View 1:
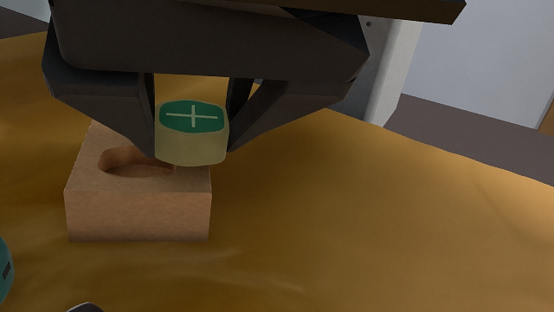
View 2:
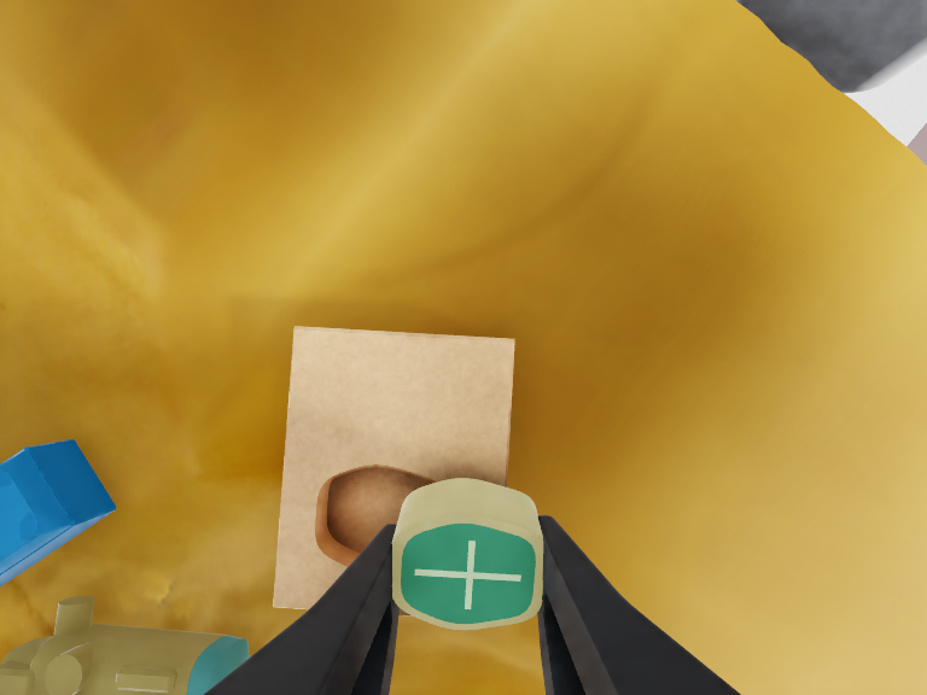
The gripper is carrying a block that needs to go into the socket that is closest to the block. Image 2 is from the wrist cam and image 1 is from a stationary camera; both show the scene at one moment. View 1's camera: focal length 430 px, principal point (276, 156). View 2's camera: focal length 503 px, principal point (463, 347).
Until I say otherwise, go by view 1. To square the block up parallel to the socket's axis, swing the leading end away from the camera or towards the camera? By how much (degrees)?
towards, 12°

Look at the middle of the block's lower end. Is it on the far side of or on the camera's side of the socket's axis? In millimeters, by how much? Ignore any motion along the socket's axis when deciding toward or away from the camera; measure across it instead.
0 mm
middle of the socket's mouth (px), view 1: (138, 160)
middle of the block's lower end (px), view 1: (189, 146)
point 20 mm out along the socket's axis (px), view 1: (138, 117)
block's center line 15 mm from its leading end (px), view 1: (192, 118)
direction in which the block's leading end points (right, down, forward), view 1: [-0.20, 0.73, 0.65]
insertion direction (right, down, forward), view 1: [-0.15, 0.85, 0.50]
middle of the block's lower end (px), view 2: (467, 531)
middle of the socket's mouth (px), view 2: (380, 519)
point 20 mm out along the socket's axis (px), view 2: (362, 549)
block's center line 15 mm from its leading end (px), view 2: (467, 571)
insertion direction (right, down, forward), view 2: [0.01, 0.05, 1.00]
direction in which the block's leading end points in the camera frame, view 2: [0.01, -0.15, 0.99]
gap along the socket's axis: 7 mm
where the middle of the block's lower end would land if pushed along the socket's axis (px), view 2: (467, 520)
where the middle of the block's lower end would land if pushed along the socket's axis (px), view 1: (188, 161)
